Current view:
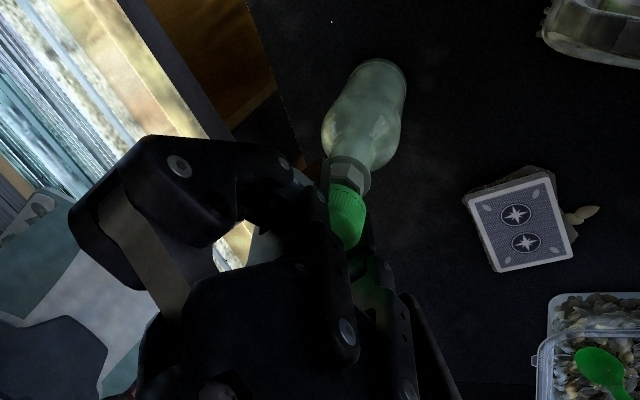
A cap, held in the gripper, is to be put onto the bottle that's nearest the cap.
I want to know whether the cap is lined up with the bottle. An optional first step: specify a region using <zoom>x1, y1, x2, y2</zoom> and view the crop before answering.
<zoom>280, 140, 380, 240</zoom>
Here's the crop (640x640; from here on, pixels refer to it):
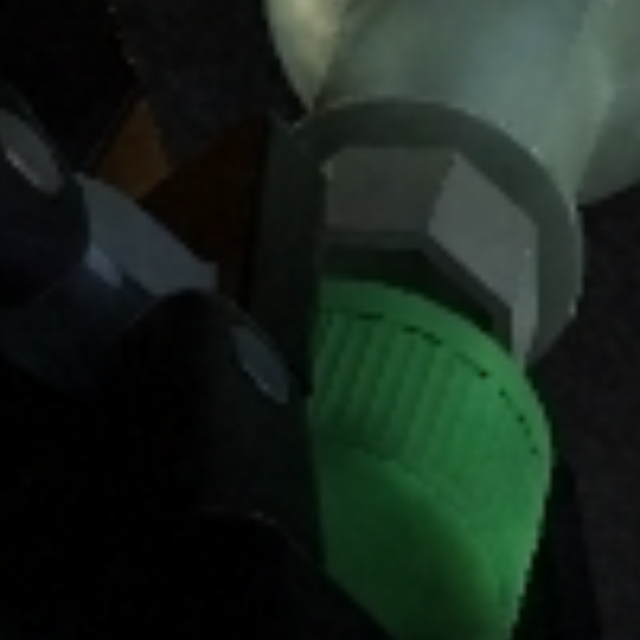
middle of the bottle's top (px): [374, 350]
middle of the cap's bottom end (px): [360, 435]
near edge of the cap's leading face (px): [411, 291]
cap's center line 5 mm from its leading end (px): [343, 482]
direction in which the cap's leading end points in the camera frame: [0.25, -0.60, 0.76]
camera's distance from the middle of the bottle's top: 16.9 cm

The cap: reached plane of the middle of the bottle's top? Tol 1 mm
no
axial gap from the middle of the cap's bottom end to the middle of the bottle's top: 10 mm
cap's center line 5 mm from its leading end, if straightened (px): [345, 478]
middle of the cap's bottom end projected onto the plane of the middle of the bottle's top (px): [387, 357]

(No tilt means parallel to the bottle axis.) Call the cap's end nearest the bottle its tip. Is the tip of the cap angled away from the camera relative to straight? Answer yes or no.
no

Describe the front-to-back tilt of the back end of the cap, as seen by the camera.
Leaning away from the camera

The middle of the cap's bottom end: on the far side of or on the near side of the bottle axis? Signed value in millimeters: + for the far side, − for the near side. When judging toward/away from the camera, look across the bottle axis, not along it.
0

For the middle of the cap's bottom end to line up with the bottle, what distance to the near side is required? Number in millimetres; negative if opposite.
0
